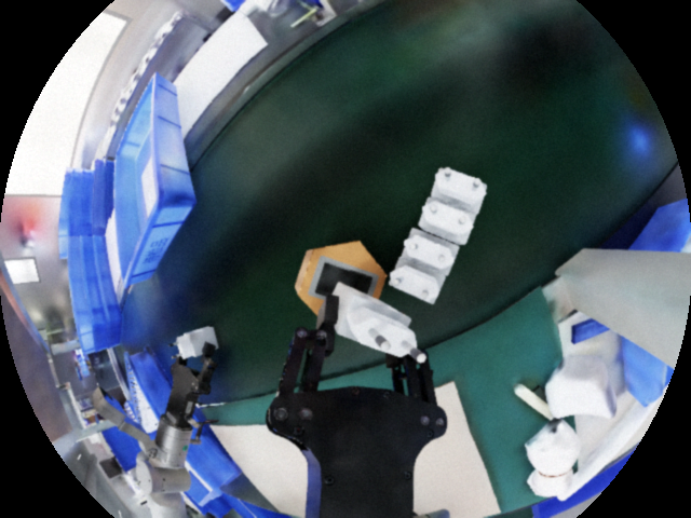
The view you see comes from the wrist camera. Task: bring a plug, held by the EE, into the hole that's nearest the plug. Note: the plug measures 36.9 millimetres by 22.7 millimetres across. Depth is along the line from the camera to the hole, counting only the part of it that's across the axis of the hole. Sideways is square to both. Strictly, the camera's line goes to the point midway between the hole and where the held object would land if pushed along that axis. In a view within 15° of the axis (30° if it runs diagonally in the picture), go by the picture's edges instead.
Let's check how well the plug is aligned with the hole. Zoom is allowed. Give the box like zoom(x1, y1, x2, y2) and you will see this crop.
zoom(290, 220, 490, 420)
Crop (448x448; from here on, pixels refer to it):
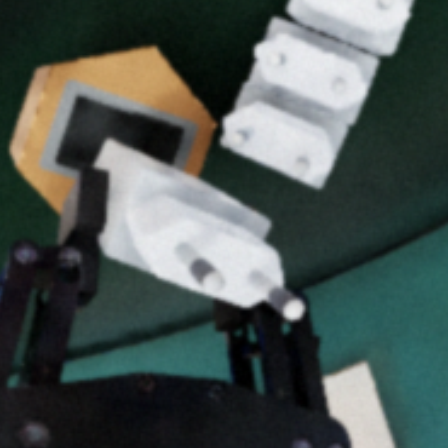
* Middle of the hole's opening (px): (121, 145)
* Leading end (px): (142, 192)
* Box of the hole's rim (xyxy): [54, 91, 185, 196]
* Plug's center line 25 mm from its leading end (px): (164, 212)
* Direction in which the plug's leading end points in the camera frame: [-0.21, -0.04, 0.98]
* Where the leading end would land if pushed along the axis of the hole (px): (138, 189)
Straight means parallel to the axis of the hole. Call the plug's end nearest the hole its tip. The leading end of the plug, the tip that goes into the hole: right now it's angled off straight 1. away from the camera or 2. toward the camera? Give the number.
1
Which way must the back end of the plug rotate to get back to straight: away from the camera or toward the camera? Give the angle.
Away from the camera, 1.7°
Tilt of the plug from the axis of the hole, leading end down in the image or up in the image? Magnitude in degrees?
3.0° up
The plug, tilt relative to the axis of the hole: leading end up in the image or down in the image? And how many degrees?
3.0° up
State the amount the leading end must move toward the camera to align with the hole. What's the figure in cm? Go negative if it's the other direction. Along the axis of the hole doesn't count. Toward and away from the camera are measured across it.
+1.26
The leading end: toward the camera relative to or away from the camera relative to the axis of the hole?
Away
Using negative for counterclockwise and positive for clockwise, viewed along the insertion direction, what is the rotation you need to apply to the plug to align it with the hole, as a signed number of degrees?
-6.5°
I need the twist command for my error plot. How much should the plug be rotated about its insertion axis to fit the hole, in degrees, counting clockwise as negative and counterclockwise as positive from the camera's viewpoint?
6.5°
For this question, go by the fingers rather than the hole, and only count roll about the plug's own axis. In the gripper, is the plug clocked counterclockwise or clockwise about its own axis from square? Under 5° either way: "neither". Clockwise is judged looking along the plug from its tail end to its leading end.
Clockwise
